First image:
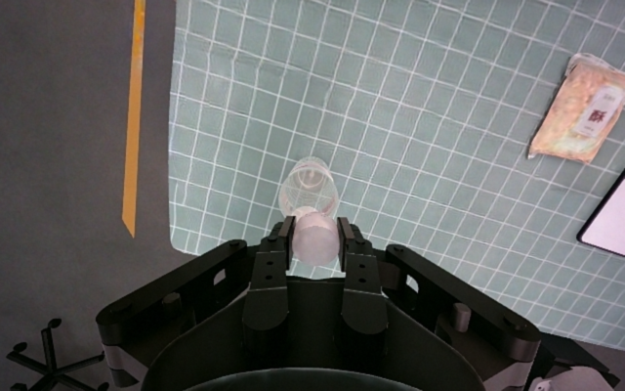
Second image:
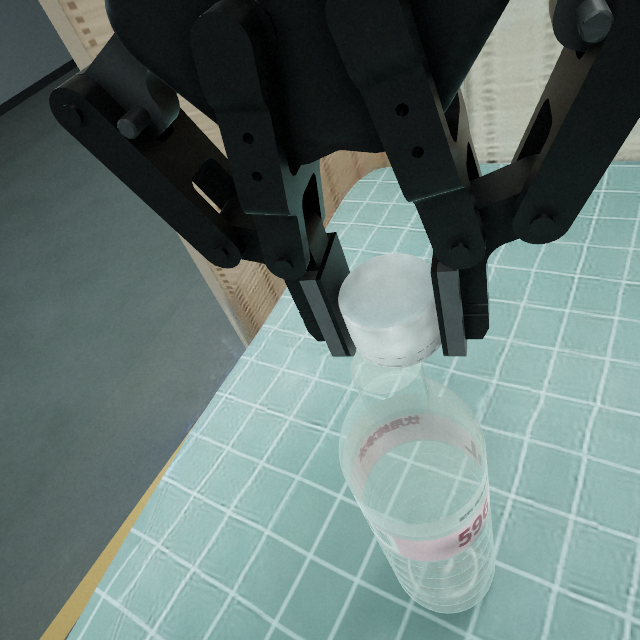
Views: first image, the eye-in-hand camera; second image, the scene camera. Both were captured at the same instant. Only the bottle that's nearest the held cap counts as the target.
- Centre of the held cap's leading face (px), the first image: (316, 230)
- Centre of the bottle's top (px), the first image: (306, 221)
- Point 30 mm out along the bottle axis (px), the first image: (304, 238)
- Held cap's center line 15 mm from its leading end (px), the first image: (315, 242)
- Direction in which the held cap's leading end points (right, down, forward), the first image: [0.03, -0.34, 0.94]
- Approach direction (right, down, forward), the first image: [0.01, -0.27, 0.96]
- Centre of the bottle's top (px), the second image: (385, 363)
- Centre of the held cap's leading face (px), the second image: (399, 329)
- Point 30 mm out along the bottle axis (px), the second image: (368, 306)
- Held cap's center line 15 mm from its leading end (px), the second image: (390, 300)
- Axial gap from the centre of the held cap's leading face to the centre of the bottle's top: 18.2 mm
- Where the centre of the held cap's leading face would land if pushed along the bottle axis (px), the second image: (407, 363)
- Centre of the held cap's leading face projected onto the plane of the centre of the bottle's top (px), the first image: (316, 221)

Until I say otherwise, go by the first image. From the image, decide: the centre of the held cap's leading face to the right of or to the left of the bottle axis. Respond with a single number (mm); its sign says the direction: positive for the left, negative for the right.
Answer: -8.0

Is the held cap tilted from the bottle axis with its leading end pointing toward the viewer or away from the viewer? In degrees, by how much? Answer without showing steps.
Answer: Toward, 4°

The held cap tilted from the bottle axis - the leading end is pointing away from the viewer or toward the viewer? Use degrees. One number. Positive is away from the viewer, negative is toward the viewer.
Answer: -4

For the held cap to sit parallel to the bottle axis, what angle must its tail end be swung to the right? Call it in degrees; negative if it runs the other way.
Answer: 1

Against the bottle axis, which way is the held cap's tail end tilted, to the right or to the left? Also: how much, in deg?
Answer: Left, 1°

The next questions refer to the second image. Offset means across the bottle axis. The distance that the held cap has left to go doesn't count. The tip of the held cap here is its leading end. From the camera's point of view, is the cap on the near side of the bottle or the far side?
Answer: The near side.
